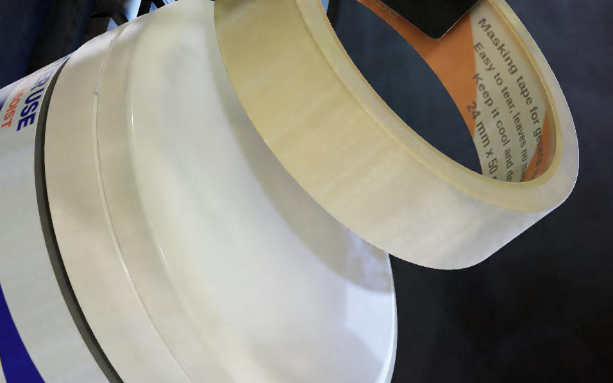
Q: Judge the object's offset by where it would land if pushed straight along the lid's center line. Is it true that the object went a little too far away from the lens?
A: Yes
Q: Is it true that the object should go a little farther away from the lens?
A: No
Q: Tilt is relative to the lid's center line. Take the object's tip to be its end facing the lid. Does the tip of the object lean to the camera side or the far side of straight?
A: It leans to the far side, by 7.8°.
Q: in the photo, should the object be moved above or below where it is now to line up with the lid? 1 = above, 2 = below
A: 2
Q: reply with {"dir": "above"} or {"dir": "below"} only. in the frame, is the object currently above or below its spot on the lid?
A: {"dir": "above"}
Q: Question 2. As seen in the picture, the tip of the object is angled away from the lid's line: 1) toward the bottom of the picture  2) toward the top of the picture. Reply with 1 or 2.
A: 1
